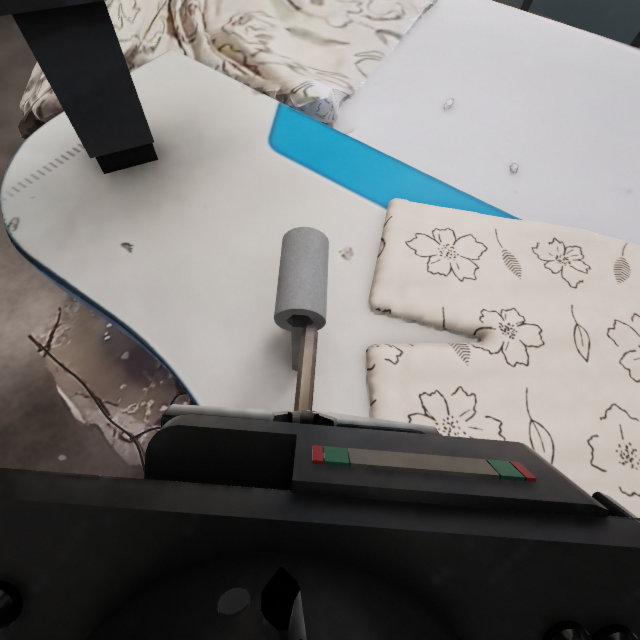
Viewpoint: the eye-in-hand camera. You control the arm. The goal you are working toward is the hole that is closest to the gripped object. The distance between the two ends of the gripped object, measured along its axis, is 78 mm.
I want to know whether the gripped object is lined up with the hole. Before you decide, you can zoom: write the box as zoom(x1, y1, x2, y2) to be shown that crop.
zoom(240, 290, 360, 410)
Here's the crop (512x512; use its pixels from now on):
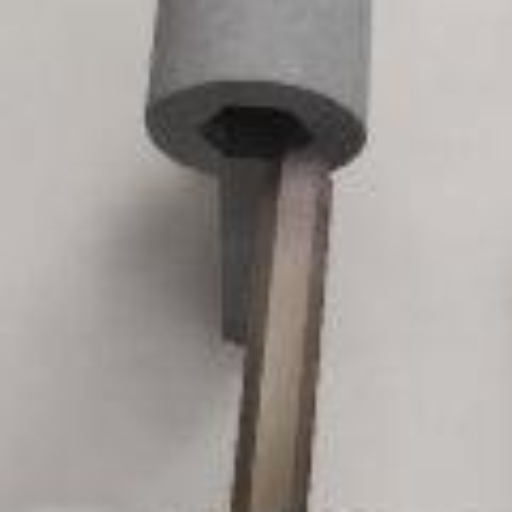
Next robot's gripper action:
Move the gripped object 4.4 mm left and 2.3 mm toward the camera. Then slide it straight in.
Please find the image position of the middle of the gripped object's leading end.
[300, 160]
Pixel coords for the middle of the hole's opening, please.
[256, 134]
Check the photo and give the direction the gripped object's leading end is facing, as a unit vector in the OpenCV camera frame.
[0.07, -0.87, 0.49]
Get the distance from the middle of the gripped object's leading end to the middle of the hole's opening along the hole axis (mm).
1.4
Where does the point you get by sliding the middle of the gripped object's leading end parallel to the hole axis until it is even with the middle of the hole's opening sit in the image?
[300, 148]
